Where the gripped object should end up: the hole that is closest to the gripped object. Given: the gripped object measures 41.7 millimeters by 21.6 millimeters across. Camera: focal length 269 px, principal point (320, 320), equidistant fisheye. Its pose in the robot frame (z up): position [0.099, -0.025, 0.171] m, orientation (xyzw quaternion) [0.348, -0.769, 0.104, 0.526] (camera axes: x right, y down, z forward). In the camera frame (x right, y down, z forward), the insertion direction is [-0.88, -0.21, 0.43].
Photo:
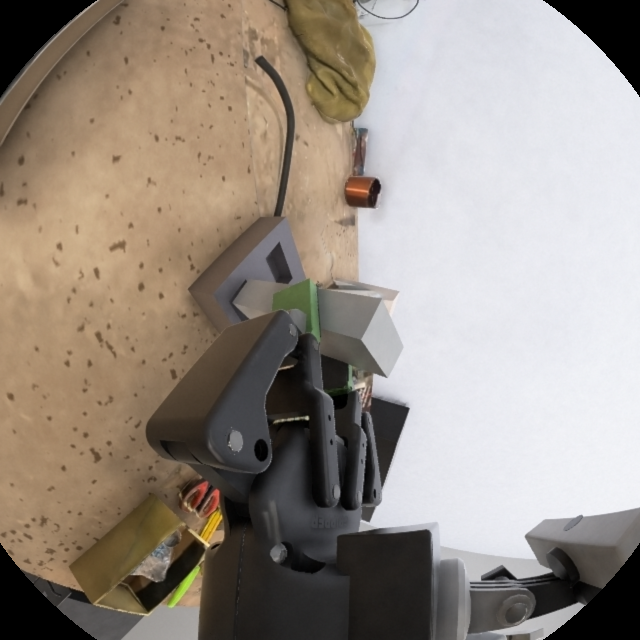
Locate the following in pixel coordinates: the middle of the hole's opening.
(248, 309)
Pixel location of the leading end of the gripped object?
(257, 308)
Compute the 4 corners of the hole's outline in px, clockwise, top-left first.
(245, 279), (265, 316), (250, 336), (227, 300)
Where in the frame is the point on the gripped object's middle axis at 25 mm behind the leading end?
(276, 313)
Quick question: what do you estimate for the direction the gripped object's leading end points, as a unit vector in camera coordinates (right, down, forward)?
[-0.72, -0.19, 0.67]
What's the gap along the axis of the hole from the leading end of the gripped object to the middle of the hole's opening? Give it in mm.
11.1 mm
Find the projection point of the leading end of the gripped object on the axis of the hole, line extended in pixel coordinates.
(258, 311)
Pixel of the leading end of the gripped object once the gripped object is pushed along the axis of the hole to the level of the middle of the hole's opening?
(246, 305)
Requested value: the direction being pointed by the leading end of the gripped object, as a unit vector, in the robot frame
[-0.22, -0.18, -0.96]
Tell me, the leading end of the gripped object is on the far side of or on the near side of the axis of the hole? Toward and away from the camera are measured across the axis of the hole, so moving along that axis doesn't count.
Near side
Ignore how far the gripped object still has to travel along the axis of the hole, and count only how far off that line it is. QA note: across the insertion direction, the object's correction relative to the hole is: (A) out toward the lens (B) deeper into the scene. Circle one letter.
B
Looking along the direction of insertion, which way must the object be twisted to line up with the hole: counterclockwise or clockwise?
clockwise
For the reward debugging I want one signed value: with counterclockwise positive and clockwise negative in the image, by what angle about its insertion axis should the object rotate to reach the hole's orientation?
-8°
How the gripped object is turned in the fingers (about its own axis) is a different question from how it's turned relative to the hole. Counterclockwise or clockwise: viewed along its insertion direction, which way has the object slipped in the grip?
It has slipped counterclockwise in the grip.
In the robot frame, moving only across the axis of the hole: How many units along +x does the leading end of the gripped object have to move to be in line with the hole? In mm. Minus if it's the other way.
-3.7
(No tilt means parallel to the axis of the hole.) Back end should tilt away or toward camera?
away
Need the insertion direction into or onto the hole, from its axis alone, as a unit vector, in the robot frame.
[0.00, 0.00, -1.00]
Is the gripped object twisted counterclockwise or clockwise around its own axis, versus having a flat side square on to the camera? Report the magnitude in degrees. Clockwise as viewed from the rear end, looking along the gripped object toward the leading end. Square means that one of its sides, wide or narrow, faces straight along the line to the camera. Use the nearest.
26 degrees clockwise
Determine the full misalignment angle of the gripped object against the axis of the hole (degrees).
17
